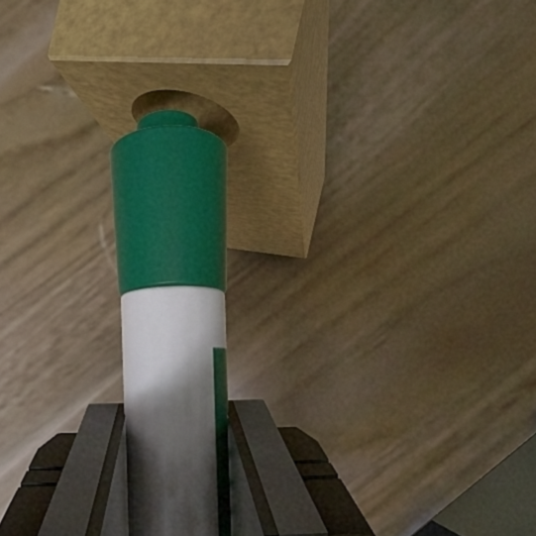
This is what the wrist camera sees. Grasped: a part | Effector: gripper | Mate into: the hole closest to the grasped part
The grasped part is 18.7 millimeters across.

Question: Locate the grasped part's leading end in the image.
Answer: (167, 125)
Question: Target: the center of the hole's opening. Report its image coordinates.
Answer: (185, 123)
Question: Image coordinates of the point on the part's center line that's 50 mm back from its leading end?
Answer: (177, 437)
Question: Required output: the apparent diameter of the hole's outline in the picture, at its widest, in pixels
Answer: 111 px
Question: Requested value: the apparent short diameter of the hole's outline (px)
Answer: 55 px
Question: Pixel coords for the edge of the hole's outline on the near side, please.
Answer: (192, 93)
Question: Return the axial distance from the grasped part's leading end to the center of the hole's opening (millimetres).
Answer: 8.1 mm
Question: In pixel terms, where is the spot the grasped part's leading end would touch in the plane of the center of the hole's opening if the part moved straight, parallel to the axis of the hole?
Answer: (178, 75)
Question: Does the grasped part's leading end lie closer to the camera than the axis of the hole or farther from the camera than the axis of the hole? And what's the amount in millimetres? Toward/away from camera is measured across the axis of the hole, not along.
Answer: Closer, 14.2 mm
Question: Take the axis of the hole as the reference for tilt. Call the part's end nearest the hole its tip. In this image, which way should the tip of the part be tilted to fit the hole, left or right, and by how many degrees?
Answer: Right, 14 degrees
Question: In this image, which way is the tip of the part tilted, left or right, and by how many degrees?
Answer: Left, 14 degrees
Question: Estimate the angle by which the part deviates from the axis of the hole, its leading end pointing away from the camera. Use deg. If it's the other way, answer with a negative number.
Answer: 2
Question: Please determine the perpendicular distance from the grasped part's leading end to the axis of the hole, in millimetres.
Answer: 14.5 mm
